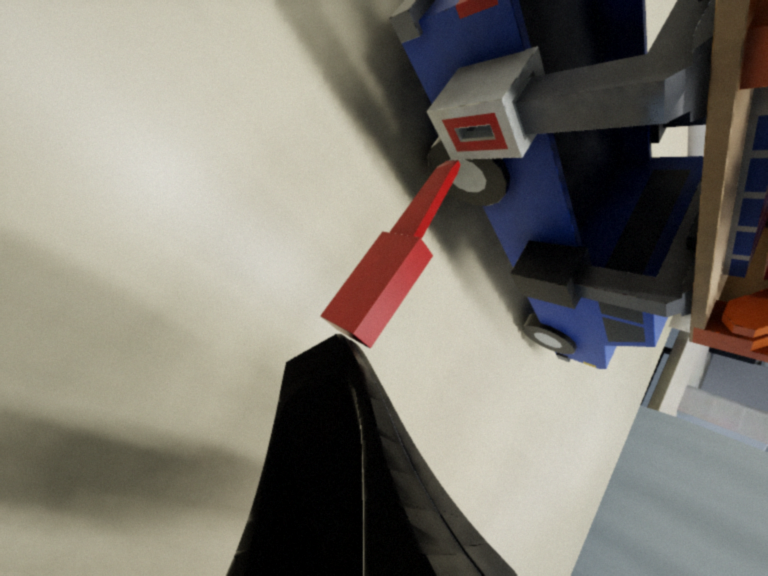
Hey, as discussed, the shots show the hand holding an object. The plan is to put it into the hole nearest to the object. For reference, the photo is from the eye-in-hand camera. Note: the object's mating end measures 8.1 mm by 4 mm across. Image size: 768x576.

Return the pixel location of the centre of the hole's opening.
(474, 134)
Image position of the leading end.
(453, 162)
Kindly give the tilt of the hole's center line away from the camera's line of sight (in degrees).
49°
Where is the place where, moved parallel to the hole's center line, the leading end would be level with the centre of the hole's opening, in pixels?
(463, 148)
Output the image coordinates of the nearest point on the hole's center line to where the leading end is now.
(463, 149)
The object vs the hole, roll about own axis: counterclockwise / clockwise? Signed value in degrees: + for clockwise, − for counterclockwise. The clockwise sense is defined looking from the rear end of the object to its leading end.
-2
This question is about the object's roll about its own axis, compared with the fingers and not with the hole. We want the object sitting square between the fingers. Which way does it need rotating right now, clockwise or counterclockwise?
It needs rotating clockwise, by 6°.
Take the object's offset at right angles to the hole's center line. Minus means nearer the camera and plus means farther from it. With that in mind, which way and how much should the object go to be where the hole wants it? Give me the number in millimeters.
-8.9 mm
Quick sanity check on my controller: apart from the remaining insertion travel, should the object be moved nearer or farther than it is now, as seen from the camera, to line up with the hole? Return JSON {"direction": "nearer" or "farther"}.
{"direction": "nearer"}
